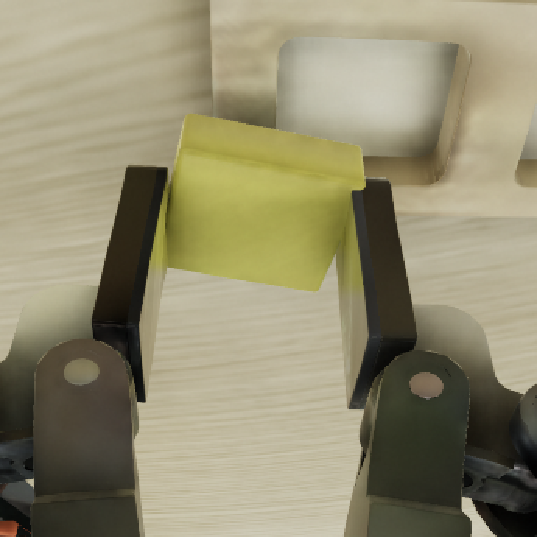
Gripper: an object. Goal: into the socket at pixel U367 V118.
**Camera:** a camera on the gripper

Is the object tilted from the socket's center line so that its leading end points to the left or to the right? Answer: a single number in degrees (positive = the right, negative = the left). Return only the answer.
0
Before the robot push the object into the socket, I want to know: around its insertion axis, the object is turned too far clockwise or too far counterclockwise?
Too far clockwise
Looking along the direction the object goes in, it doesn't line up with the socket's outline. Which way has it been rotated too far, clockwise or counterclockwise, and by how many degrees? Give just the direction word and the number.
clockwise 12
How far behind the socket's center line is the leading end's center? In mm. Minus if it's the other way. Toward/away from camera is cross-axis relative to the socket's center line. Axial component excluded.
5.2
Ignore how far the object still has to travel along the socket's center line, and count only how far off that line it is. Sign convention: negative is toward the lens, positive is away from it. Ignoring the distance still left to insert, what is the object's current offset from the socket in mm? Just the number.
5.2
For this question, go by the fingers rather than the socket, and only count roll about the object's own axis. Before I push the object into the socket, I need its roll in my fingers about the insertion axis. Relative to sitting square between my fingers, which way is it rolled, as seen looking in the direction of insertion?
Clockwise
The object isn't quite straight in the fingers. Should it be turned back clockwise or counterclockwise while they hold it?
It should be turned back counterclockwise, 10 degrees.
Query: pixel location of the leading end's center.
[256, 186]
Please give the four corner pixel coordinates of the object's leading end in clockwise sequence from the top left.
[185, 109], [362, 143], [316, 252], [160, 225]
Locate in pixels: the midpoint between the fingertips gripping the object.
[256, 201]
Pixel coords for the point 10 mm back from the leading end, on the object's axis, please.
[255, 225]
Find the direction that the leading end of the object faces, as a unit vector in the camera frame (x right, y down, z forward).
[0.05, -0.62, 0.78]
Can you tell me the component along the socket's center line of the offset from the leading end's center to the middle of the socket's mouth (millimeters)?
11.7 mm
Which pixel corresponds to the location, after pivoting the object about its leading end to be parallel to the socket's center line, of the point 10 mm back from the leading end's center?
[255, 226]
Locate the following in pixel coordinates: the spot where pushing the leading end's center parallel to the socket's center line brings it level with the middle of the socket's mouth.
[257, 145]
